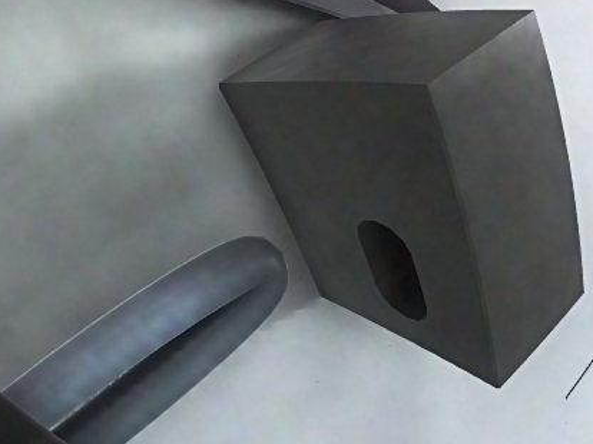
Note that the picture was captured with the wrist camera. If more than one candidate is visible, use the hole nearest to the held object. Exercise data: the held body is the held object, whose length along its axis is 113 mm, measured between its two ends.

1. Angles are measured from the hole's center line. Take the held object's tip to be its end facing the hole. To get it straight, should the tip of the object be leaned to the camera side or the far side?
Lean it 4° to the camera side.

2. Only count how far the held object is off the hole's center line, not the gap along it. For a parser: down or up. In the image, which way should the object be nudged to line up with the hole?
down

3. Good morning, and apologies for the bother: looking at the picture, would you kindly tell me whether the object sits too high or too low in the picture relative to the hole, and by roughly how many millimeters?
Too high, by 15.6 mm

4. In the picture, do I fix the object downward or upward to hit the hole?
Fix it downward in the picture.

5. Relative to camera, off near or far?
Near

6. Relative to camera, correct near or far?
Far
